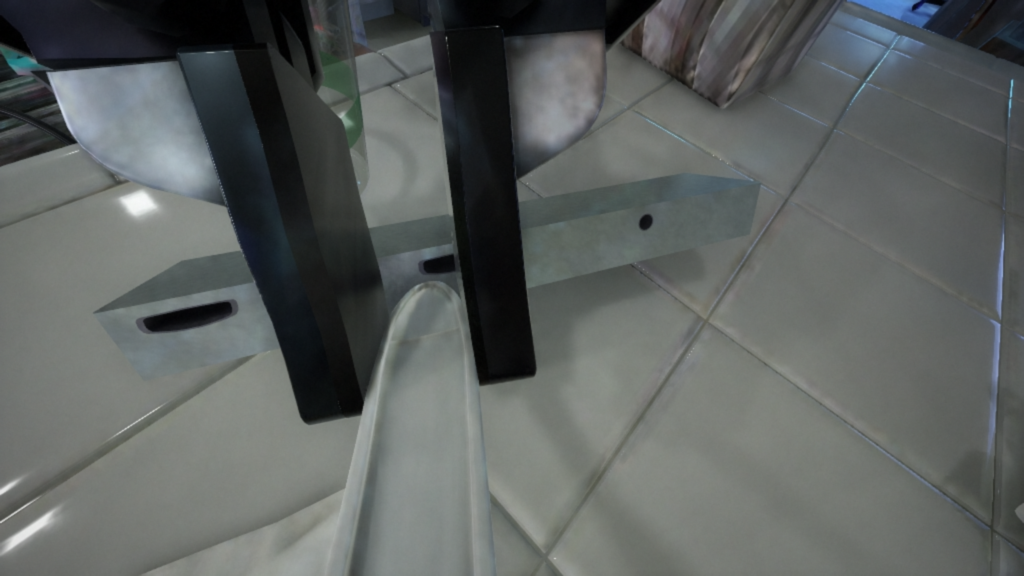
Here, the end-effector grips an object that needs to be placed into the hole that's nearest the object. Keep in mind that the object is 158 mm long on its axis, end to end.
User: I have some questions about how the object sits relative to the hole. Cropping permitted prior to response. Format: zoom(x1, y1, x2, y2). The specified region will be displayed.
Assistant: zoom(260, 210, 580, 530)
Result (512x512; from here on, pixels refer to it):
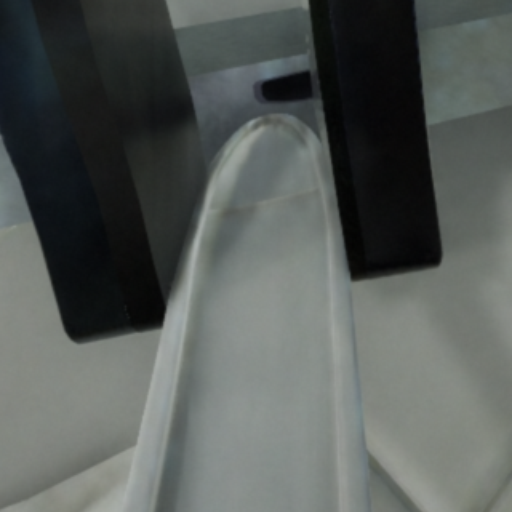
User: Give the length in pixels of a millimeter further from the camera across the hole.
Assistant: 6.3
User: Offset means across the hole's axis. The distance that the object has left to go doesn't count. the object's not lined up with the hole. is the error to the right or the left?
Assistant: to the left
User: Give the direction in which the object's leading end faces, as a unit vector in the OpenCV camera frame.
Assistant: [-0.21, -0.34, 0.92]
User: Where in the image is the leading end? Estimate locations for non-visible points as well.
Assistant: (269, 121)
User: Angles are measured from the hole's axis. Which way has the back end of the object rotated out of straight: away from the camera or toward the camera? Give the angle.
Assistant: Toward the camera, 5.3°
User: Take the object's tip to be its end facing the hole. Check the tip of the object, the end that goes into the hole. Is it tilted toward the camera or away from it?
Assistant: Away from it
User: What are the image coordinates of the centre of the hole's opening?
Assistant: (312, 83)
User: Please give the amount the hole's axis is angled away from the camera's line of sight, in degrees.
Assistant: 21.1 degrees
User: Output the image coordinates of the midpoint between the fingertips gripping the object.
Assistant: (270, 248)
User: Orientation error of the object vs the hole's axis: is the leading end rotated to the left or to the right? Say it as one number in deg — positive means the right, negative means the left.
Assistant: +5.2
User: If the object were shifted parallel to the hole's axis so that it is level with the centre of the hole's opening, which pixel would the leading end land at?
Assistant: (263, 98)
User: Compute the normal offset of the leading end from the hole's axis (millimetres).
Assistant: 7.4 mm
